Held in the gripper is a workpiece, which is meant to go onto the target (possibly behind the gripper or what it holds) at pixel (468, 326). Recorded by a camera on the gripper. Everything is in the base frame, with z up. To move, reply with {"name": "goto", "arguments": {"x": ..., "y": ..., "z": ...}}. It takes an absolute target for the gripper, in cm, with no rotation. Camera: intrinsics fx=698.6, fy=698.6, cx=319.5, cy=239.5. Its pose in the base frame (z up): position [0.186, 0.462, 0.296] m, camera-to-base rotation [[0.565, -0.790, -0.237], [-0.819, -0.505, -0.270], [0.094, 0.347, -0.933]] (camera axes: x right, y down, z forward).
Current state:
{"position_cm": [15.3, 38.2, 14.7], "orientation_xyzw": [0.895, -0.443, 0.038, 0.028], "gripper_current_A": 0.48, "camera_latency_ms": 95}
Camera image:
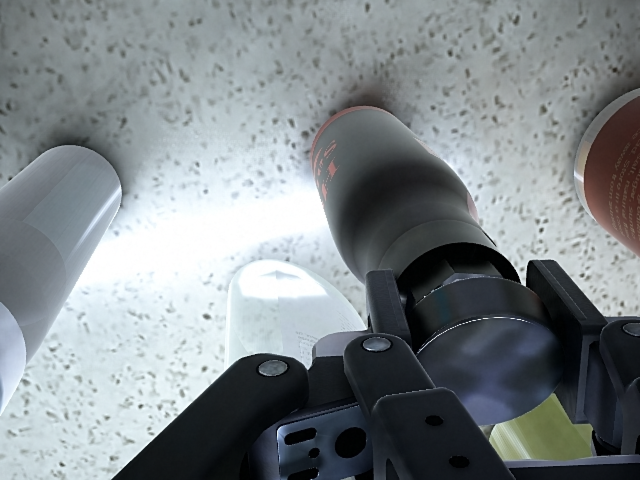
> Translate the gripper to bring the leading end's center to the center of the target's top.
{"name": "goto", "arguments": {"x": 15.3, "y": 38.2, "z": 14.3}}
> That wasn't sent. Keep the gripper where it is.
{"name": "goto", "arguments": {"x": 15.3, "y": 38.2, "z": 14.7}}
